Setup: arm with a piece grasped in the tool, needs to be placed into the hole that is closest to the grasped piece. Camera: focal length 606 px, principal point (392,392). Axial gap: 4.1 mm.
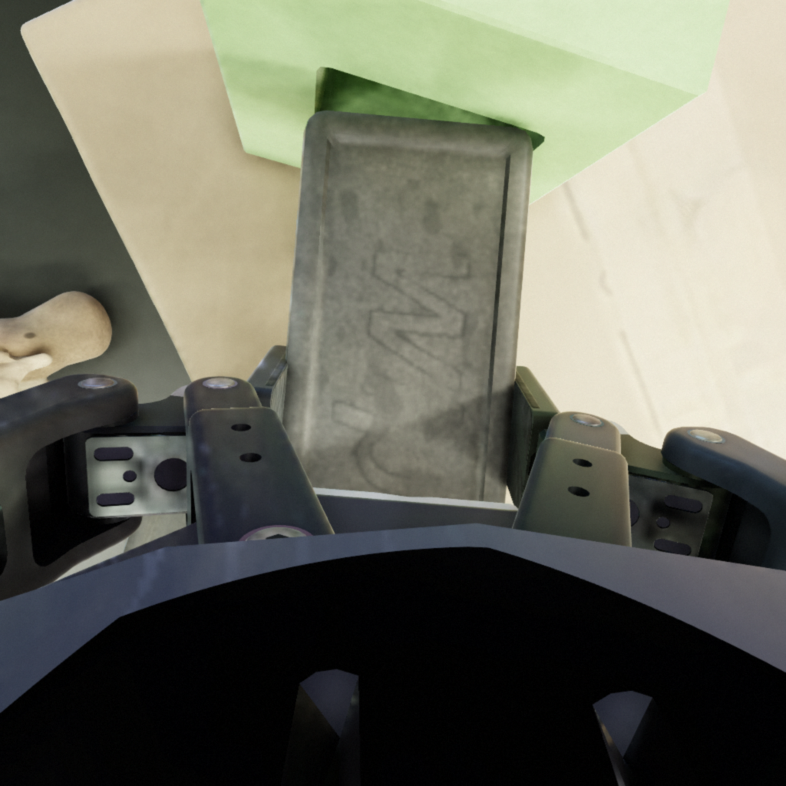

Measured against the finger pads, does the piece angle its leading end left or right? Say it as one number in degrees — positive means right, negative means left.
-1

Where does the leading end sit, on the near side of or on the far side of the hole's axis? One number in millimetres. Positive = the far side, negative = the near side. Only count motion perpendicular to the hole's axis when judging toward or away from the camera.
-1.8

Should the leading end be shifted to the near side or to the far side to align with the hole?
far side

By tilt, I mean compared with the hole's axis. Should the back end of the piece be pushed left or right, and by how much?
Left, 9°

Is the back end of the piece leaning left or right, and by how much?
Right, 9°

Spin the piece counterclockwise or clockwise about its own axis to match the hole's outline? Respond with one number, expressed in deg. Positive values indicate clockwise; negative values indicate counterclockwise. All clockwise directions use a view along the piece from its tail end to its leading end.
7

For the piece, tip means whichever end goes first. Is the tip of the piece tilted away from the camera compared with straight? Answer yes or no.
yes
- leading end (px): (417,141)
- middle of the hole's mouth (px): (422,127)
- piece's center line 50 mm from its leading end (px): (401,349)
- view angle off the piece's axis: 68°
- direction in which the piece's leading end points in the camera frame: [0.08, -1.00, -0.01]
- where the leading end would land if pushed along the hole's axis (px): (421,124)
